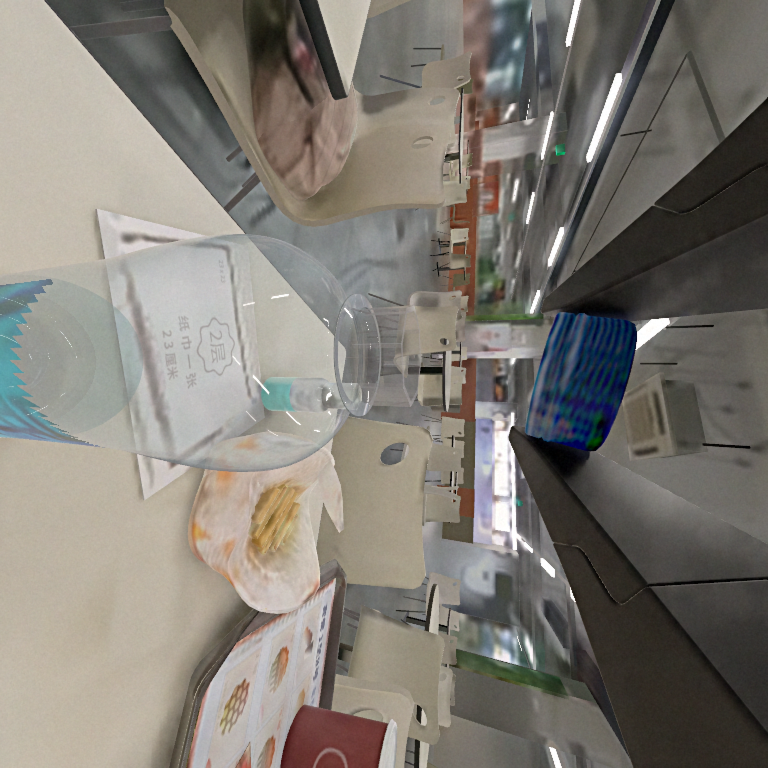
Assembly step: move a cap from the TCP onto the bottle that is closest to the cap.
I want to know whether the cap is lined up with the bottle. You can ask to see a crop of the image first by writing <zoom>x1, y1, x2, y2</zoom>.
<zoom>310, 170, 690, 550</zoom>
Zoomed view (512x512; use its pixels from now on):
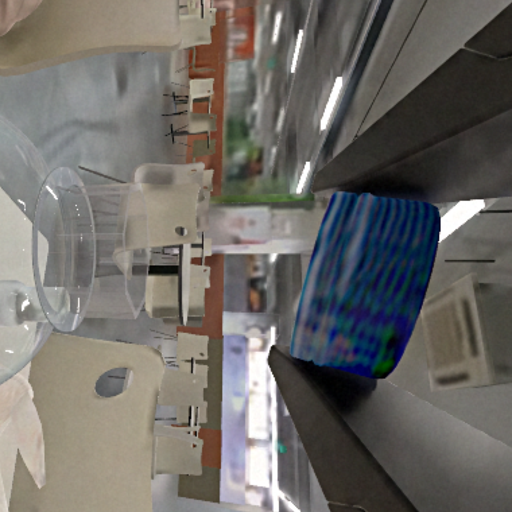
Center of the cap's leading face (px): (312, 275)
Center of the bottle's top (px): (138, 250)
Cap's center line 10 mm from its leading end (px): (372, 287)
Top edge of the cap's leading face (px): (335, 191)
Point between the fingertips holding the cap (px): (306, 263)
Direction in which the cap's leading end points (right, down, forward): [-0.83, -0.24, 0.50]
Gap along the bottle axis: 33.0 mm
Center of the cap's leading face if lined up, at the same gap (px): (322, 249)
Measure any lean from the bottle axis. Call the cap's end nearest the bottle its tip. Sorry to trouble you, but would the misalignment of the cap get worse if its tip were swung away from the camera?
Yes
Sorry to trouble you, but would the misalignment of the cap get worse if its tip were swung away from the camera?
Yes
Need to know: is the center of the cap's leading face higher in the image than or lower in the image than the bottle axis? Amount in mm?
4.9 mm lower
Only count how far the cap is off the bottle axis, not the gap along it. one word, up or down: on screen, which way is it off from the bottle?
down
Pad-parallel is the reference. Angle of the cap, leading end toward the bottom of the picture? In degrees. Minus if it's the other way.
0
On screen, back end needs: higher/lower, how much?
Higher, 12°
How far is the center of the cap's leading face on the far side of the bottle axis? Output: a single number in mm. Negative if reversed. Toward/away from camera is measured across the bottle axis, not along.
+7.0
